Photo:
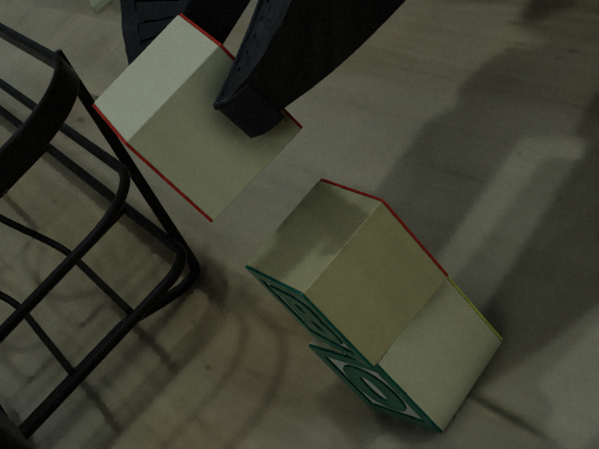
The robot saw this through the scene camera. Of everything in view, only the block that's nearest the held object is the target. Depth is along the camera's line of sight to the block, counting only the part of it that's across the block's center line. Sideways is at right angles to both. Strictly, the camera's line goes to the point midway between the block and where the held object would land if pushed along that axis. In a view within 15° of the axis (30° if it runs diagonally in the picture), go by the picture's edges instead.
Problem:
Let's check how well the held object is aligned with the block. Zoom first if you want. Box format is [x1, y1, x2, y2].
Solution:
[120, 0, 490, 370]
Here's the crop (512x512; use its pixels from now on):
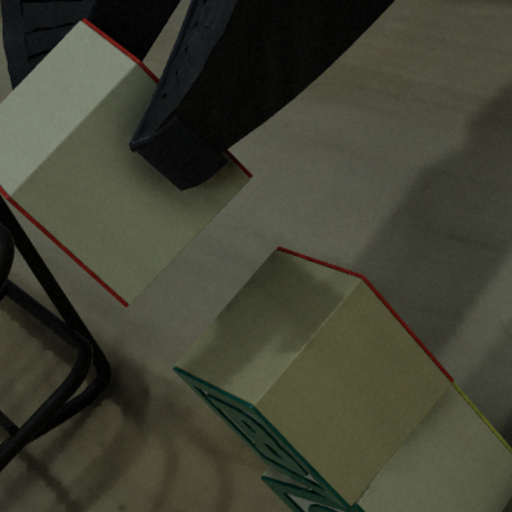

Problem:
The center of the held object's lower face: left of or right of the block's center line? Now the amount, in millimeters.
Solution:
0 mm

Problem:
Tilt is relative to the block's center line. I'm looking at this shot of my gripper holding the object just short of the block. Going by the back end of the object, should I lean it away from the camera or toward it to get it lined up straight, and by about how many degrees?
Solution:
Away from the camera, 2°

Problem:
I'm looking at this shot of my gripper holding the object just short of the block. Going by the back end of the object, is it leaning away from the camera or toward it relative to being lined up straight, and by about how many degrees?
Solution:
Toward the camera, 2°

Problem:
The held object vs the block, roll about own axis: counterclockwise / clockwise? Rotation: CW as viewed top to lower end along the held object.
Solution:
clockwise

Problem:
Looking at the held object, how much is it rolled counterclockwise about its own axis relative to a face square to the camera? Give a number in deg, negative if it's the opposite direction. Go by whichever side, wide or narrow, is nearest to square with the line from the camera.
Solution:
0

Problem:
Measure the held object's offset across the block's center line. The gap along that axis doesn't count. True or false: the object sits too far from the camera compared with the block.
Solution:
True

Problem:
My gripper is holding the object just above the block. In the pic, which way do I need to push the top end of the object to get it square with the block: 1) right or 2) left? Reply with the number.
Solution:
1

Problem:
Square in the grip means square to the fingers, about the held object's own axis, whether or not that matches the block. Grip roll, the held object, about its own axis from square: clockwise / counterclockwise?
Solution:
clockwise
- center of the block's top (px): [264, 322]
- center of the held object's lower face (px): [161, 214]
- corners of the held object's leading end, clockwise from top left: [191, 126], [254, 176], [127, 309], [74, 249]
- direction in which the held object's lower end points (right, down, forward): [0.61, 0.59, 0.53]
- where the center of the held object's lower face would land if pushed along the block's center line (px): [250, 311]
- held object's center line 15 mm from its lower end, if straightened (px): [105, 154]
